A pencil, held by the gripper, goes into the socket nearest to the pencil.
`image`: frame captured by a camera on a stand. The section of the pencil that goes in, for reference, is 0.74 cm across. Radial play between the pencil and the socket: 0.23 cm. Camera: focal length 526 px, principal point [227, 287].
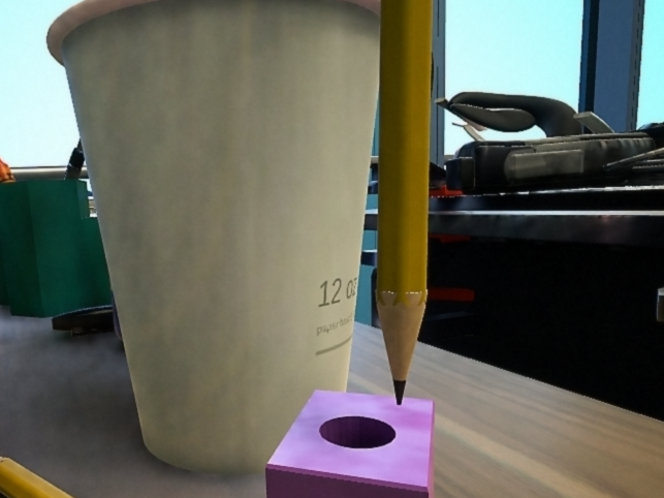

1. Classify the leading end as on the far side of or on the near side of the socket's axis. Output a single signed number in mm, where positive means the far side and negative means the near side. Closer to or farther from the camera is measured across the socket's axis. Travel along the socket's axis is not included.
-2.1
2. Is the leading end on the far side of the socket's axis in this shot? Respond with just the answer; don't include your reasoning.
No
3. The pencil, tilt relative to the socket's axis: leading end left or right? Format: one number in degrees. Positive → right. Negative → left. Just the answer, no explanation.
-1
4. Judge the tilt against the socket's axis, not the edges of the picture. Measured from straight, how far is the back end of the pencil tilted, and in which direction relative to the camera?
4°, away from the camera
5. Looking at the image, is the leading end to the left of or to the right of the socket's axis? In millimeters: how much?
Right, 6.4 mm
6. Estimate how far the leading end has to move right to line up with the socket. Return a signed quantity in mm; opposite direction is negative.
-6.4
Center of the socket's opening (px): [356, 431]
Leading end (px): [399, 404]
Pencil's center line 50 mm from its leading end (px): [404, 63]
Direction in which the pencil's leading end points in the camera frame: [0.02, 0.99, 0.10]
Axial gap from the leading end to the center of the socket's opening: 5.7 mm
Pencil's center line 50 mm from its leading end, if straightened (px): [397, 57]
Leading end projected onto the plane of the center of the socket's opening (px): [399, 439]
